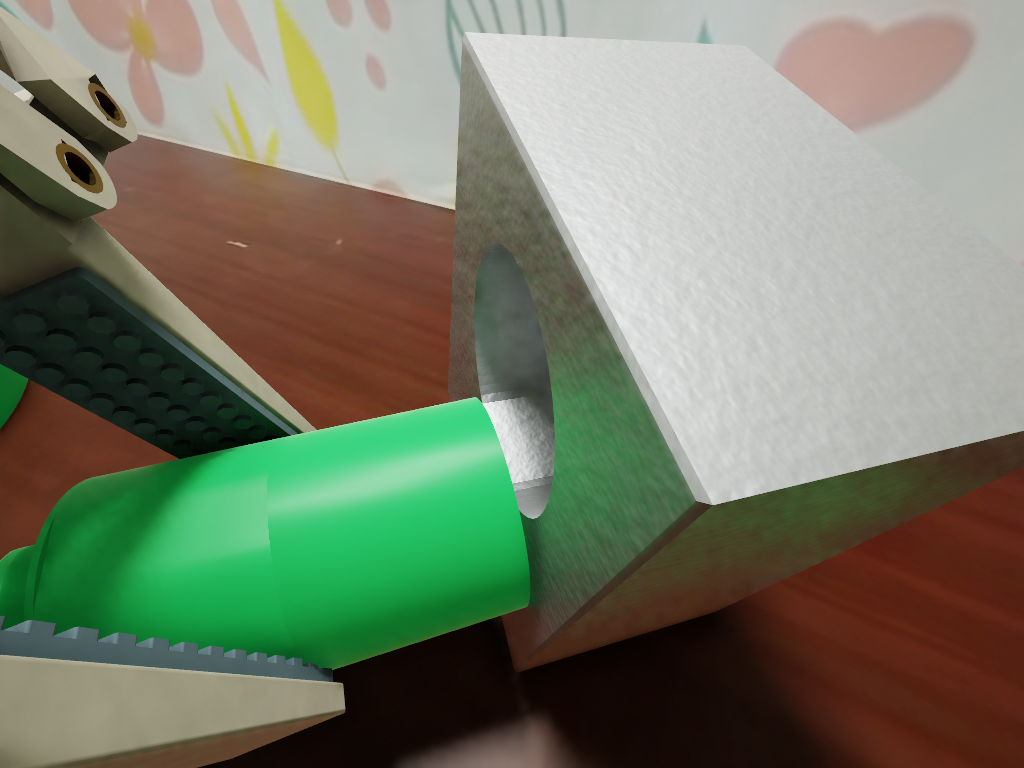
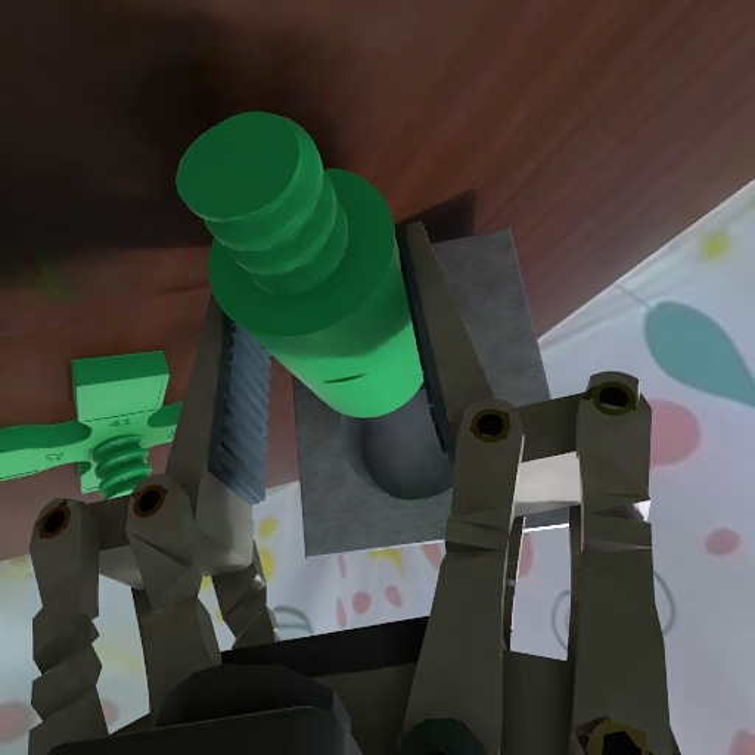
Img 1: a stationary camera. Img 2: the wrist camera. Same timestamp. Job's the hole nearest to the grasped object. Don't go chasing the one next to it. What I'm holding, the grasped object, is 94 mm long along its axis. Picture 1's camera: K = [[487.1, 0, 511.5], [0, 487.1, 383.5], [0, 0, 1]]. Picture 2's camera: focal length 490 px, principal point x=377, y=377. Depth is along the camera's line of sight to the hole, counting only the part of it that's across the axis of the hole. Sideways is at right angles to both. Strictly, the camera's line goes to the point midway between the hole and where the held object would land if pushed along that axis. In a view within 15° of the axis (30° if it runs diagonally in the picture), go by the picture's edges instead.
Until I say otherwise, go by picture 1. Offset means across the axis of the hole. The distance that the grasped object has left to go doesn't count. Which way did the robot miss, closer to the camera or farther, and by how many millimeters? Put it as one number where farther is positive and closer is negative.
+17.3 mm
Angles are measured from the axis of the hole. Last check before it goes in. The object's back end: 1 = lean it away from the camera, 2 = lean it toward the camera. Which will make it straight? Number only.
2
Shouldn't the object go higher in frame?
Yes
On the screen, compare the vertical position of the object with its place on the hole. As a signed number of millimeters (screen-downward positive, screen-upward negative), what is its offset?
+21.0 mm
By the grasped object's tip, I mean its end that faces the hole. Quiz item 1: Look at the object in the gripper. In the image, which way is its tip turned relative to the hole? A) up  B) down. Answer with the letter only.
A
